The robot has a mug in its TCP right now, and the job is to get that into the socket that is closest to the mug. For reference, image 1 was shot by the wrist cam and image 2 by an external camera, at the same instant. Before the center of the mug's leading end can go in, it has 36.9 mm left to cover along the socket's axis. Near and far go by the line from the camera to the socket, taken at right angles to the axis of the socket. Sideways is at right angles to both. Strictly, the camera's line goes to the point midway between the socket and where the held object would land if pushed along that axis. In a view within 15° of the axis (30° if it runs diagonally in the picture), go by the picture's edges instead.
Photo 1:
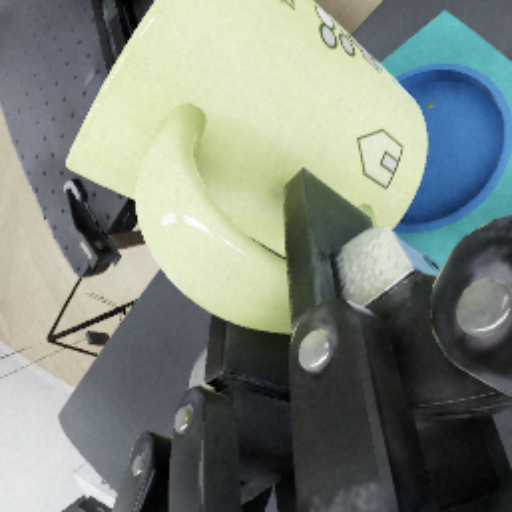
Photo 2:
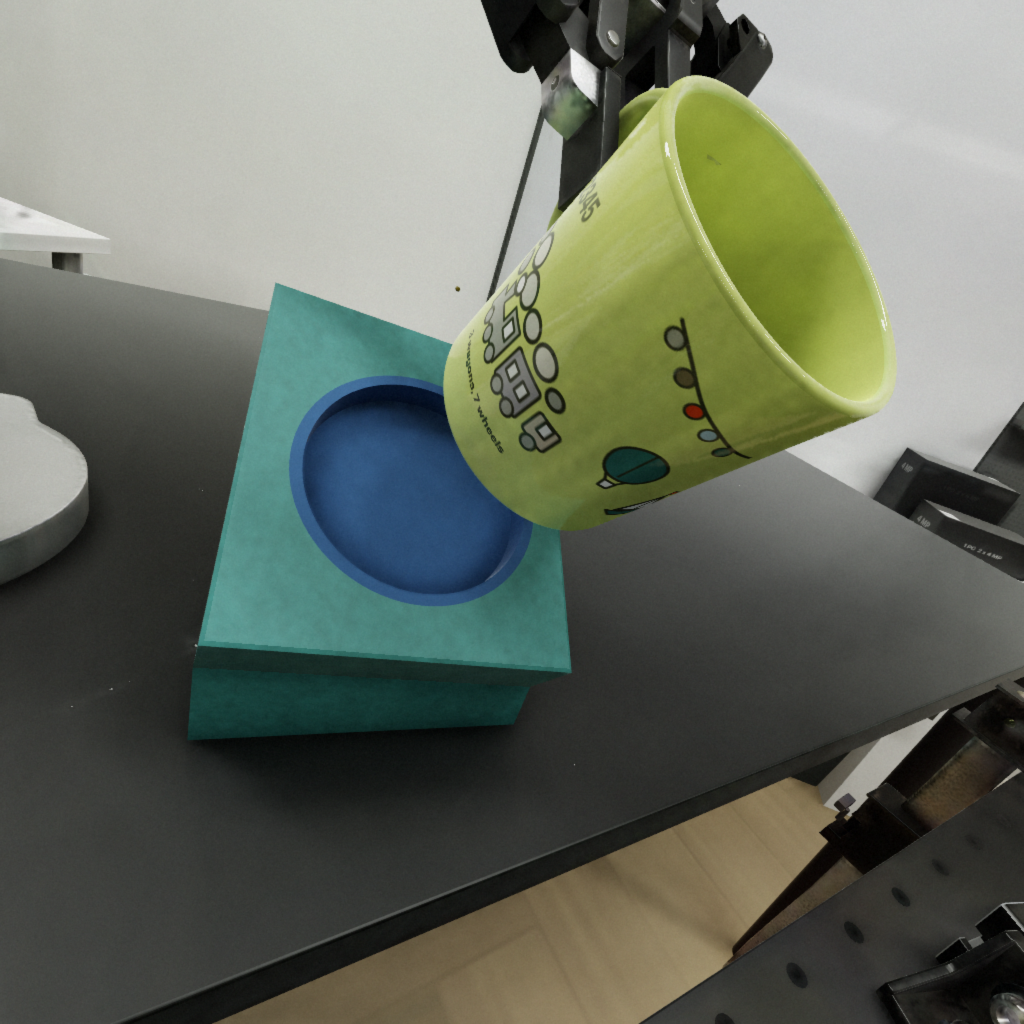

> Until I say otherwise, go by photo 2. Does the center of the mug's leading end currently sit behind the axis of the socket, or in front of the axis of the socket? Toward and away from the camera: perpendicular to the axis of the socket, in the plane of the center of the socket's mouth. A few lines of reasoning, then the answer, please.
Photo 2: leading end at (545, 419), socket at (424, 482)
Photo 1: leading end at (341, 169), socket at (420, 139)
Let g be the gap along the axis, d the offset away from photo 2's camera, and s the offset to the right in photo 2
s ≈ 17.7 mm
In photo 2 it looks 44.5 mm out along the axis: 0.58 g + 0.81 d - 0.06 s = 44.5
In photo 1 it looks 12.7 mm out along the axis: 0.59 g - 0.62 d + 0.52 s = 12.7
Solving: g = 37.1 mm, d = 29.7 mm
So: behind
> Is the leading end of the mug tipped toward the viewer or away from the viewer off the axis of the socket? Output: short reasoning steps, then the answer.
Leading end at (545, 419)
50 mm back along its center line: (648, 346)
If it were straight, that would be at (637, 327)
The difference has a component of 4.1 px toward the viewer
At about 1.84 px/mm, that's 4.1 / 1.84 = 2.2 mm
Its back end leans asin(2.2 / 50) = 3° that way, so its leading end points away from the viewer
So: away
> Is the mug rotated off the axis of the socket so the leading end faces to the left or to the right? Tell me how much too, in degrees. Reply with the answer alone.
7 deg left
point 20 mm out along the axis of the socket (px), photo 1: (403, 120)
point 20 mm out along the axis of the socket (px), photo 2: (445, 455)
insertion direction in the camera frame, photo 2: [-0.48, 0.41, 0.77]
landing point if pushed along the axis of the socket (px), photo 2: (497, 468)
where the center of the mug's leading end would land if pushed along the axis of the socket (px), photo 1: (383, 198)
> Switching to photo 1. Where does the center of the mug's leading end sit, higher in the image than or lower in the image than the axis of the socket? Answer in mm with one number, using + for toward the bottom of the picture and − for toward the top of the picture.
34.1
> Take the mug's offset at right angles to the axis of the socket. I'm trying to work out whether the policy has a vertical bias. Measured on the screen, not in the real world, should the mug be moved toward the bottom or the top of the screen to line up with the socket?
Top
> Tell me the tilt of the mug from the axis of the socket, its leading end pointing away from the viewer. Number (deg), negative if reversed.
-7
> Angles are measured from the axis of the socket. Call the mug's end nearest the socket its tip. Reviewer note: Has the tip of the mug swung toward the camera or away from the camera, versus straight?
The tip has swung 7° toward the camera.
